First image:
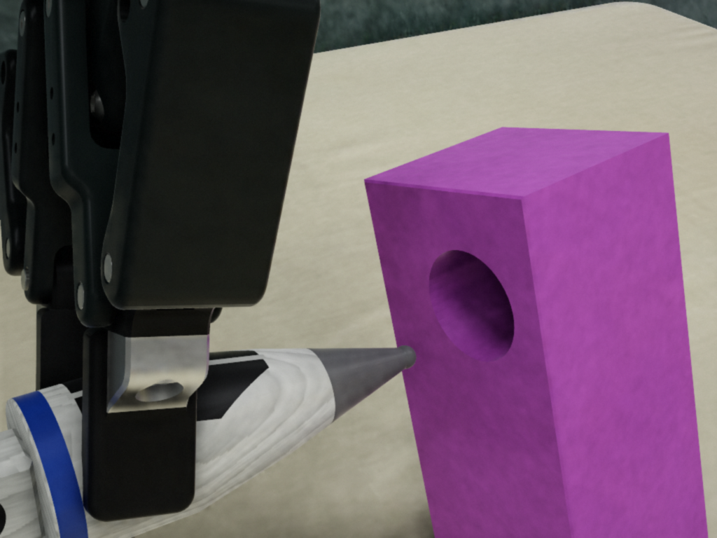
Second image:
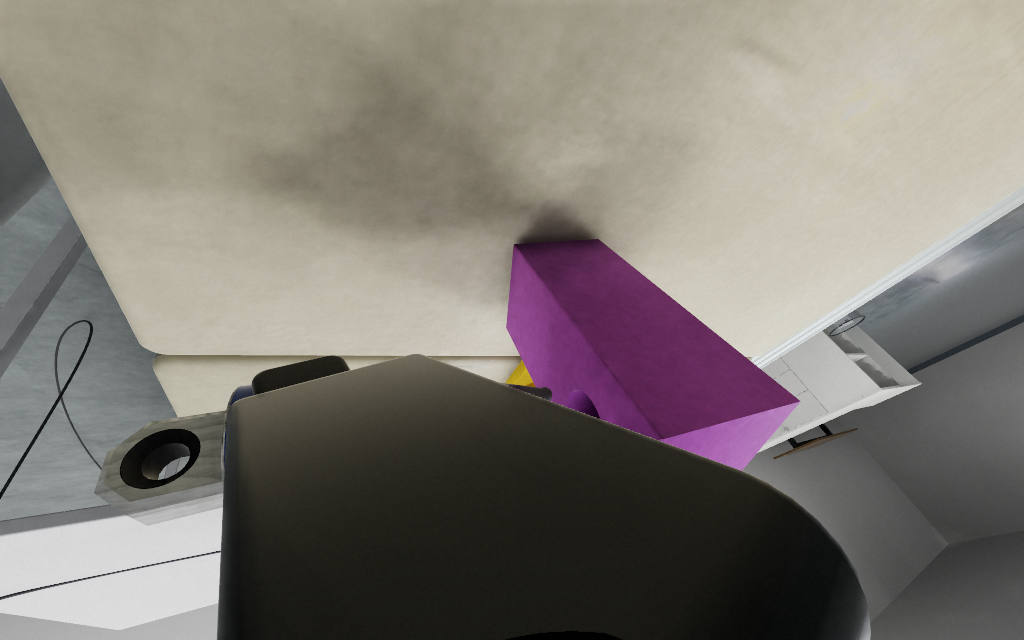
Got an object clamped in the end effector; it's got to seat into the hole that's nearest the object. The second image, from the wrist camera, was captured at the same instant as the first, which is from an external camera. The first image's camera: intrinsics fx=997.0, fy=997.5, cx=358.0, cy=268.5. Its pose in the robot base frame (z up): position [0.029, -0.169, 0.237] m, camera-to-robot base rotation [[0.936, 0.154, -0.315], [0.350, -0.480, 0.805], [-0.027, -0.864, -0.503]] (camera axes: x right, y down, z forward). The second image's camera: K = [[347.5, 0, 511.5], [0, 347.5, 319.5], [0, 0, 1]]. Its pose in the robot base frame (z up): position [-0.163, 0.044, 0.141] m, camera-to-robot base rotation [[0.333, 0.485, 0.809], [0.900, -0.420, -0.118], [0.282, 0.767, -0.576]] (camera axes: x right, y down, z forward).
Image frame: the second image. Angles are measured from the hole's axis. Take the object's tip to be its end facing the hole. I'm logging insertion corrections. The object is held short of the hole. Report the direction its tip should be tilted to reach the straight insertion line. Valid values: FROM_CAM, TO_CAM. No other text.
TO_CAM
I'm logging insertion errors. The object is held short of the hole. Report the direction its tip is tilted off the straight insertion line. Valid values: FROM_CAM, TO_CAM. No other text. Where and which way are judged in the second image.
FROM_CAM
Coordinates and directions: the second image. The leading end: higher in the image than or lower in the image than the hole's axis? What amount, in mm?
Higher, 15.1 mm
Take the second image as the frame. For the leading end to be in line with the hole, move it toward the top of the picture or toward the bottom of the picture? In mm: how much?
Down, 15.1 mm
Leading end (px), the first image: [414, 353]
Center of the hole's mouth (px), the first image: [469, 306]
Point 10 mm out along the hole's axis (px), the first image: [440, 321]
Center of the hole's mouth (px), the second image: [584, 427]
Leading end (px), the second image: [551, 393]
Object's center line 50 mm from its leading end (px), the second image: [421, 418]
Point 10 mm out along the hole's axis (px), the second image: [561, 432]
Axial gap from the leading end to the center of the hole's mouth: 11.4 mm
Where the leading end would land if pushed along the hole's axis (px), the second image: [577, 388]
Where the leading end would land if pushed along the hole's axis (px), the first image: [446, 337]
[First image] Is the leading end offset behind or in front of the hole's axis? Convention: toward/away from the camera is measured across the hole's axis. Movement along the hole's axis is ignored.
Behind
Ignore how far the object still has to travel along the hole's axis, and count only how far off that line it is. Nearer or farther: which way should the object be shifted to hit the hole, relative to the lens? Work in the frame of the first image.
Nearer
